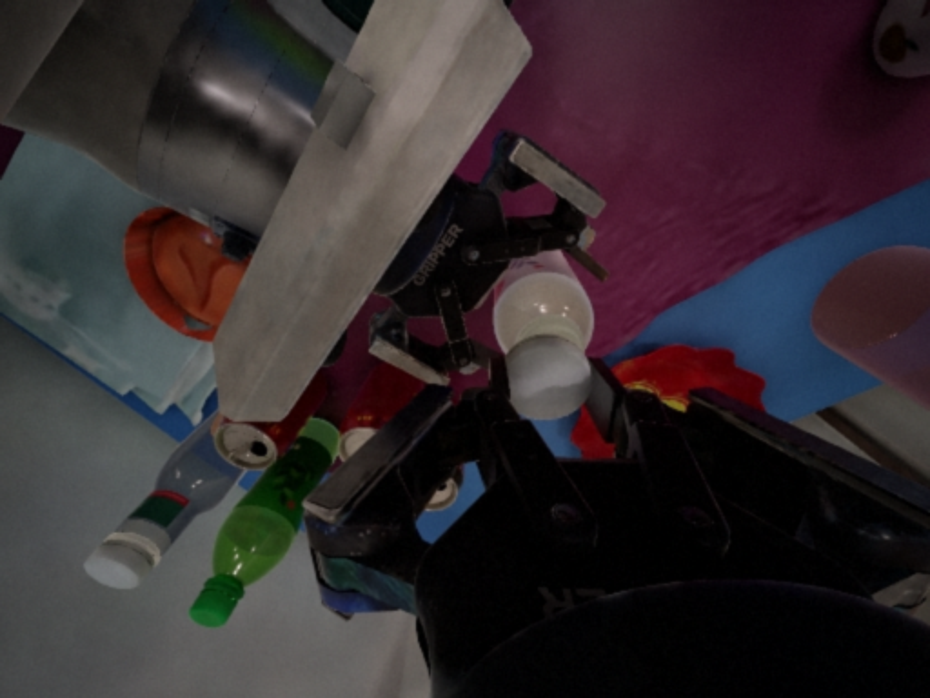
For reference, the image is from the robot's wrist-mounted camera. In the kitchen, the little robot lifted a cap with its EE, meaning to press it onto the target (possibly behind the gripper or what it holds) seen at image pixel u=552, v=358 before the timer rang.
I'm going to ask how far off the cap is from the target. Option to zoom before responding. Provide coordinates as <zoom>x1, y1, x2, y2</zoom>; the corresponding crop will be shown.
<zoom>420, 250, 610, 440</zoom>
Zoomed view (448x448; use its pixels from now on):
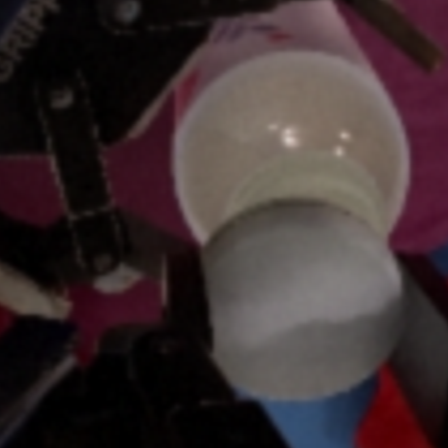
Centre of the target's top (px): x=311, y=256
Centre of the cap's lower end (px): x=290, y=286
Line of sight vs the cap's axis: 32 degrees
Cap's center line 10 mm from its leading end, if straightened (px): x=298, y=315
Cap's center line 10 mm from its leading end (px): x=297, y=315
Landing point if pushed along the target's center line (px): x=272, y=213
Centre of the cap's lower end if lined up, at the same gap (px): x=335, y=334
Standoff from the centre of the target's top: 31.8 mm
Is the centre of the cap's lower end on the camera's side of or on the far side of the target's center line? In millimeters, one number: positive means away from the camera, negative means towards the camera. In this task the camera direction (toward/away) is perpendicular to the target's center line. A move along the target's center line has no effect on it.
-13.6
